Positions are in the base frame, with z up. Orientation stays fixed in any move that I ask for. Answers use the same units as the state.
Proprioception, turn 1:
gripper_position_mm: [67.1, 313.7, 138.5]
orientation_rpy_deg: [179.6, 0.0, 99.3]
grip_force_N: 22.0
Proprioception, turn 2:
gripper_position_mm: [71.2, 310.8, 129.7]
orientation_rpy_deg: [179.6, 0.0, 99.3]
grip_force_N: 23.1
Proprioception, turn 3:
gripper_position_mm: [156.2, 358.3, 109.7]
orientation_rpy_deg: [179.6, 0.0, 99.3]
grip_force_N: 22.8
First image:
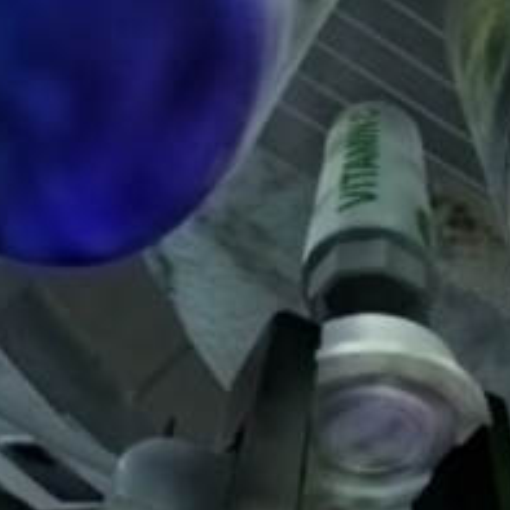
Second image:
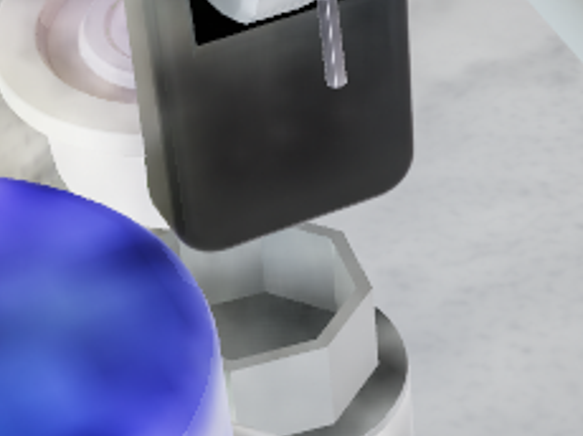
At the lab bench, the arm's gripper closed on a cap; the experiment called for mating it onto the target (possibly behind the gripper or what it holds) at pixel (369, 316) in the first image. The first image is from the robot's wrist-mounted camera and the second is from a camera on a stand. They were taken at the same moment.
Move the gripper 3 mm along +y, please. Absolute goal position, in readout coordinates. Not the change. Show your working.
Now at [156.2, 358.3, 109.7]
Move by [0.0, 3.0, 0.0]
x: 156.2 + 0.0 = 156.2
y: 358.3 + 3.0 = 361.3
z: 109.7 + 0.0 = 109.7
Answer: [156.2, 361.3, 109.7]

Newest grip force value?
22.8 N

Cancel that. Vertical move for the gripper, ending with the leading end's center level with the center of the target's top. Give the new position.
[156.2, 358.3, 90.5]

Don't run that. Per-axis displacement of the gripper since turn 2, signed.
[85.0, 47.5, -20.0]

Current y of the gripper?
358.3
